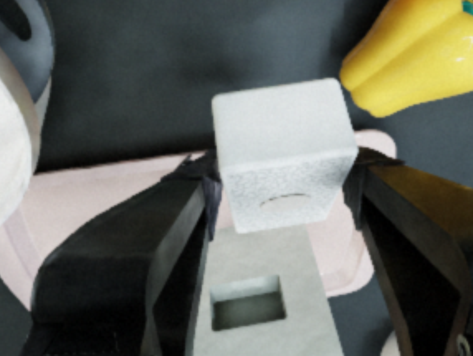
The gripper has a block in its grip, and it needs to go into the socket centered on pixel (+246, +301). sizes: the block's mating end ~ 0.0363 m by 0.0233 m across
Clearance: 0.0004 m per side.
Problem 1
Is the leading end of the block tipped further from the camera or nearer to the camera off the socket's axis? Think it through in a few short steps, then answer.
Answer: If it were straight, the block would be seen about 41° from end-on
It's seen about 16° from end-on
Its back end leans 41 - 16 = 25° nearer to the camera, so its leading end points further from the camera
Answer: Further
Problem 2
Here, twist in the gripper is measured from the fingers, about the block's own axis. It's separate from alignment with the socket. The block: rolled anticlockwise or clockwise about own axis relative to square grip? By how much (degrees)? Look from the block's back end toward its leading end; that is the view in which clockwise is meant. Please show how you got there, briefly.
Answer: Across its leading end, its midline runs from (234, 206) to (319, 192)
Square in the fingers, that would run from (234, 201) to (320, 197)
So it's rolled about 6° anticlockwise
Answer: Anticlockwise, 6 degrees
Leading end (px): (277, 199)
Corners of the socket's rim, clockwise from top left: (209, 286), (278, 274), (287, 318), (211, 332)
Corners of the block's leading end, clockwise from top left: (231, 178), (313, 166), (325, 221), (238, 234)
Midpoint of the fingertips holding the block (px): (276, 153)
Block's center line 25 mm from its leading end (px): (278, 179)
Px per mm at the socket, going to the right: 2.0
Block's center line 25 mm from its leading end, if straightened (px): (274, 154)
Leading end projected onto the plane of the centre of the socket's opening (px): (283, 295)
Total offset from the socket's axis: 18.8 mm
